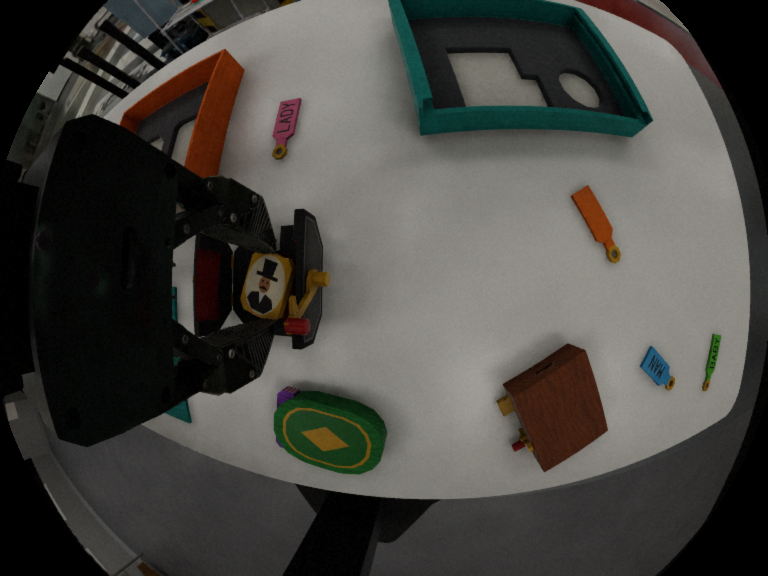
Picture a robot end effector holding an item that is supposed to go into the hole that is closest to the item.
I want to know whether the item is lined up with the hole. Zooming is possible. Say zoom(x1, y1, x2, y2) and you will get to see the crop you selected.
zoom(210, 210, 350, 350)
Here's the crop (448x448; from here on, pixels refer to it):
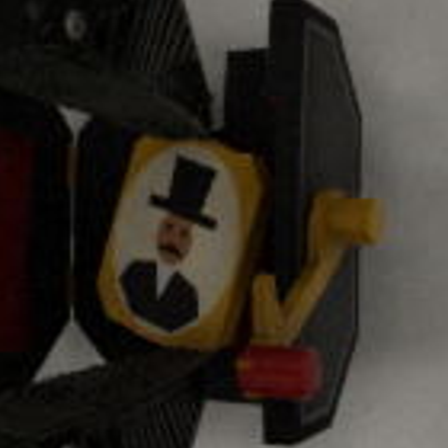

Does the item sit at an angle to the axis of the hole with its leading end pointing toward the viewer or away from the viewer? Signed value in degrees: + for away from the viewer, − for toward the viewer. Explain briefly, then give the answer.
If it were straight, the item would be seen about 32° from end-on
It's seen about 34° from end-on
Its tail end leans 34 - 32 = 2° away from the viewer, so its leading end points toward the viewer
Answer: -2

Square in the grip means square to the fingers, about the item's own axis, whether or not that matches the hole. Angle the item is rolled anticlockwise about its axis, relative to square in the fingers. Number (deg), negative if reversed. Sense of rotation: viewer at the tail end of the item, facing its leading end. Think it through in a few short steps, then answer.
Across its leading end, its midline runs from (163, 335) to (220, 143)
Square in the fingers, that would run from (190, 342) to (193, 138)
So it's rolled about 19° clockwise
Answer: -19

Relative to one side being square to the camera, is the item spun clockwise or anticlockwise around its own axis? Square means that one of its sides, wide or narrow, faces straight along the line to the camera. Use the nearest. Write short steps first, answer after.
Across its leading end, its midline runs from (163, 335) to (220, 143)
Square to the camera, that would run from (188, 342) to (194, 138)
So it's rolled about 18° clockwise
Answer: clockwise

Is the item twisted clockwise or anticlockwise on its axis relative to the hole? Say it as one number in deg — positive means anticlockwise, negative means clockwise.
-19

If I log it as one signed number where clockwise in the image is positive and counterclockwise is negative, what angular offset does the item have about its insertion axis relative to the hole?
19°

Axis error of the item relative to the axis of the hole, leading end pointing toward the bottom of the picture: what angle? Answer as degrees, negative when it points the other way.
0
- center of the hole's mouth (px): (190, 242)
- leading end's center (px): (190, 240)
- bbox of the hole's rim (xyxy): [124, 136, 264, 349]
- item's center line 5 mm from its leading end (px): (178, 240)
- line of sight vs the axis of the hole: 32°
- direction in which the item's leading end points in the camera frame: [0.17, 0.01, 0.99]
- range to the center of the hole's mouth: 21.7 cm
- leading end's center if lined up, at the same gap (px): (182, 242)
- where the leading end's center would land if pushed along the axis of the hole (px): (197, 240)
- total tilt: 1°
